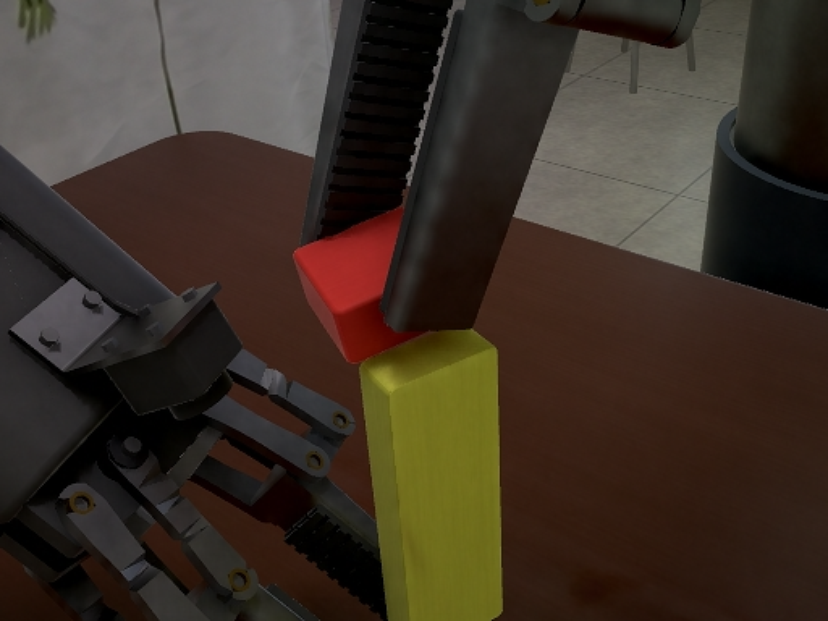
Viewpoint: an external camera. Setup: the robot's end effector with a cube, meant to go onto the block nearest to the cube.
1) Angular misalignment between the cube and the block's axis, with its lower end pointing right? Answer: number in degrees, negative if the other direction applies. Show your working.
Lower end at (385, 307)
10 mm back along its center line: (376, 273)
If it were straight, that would be at (382, 270)
The difference has a component of 6.0 px left
At about 4.44 px/mm, that's 6.0 / 4.44 = 1.4 mm
Its upper end leans asin(1.4 / 10) = 8° that way, so its lower end points right
=> 8

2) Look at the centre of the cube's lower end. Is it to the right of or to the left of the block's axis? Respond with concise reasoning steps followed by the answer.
Lower end at (385, 307), block at (428, 352)
Gap along the axis ≈ 3.0 mm
Pushed straight on, it lands at (386, 318)
Its miss has a component of 39.3 px left
Scale that way ≈ 4.41 px/mm
Offset = 39.3 / 4.41 = 8.9 mm
=> Left

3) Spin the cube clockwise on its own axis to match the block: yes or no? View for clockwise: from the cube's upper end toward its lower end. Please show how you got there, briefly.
Across its lower end, its midline runs from (327, 333) to (442, 283)
Matched to the block, that would run from (330, 337) to (438, 279)
So it's rolled about 8° clockwise
=> No

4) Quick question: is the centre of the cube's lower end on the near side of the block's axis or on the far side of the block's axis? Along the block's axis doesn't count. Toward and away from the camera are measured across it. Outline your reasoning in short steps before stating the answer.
Lower end at (385, 307), block at (428, 352)
Gap along the axis ≈ 3.0 mm
Pushed straight on, it lands at (386, 318)
Its miss has a component of 36.8 px to the far side
Scale that way ≈ 2.47 px/mm
Offset = 36.8 / 2.47 = 14.9 mm
=> Far side

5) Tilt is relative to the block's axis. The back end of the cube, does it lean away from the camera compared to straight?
No

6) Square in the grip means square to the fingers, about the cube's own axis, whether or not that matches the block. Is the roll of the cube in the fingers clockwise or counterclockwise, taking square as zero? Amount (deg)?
7° clockwise

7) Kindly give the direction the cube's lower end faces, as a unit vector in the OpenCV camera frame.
[0.18, 0.77, 0.61]
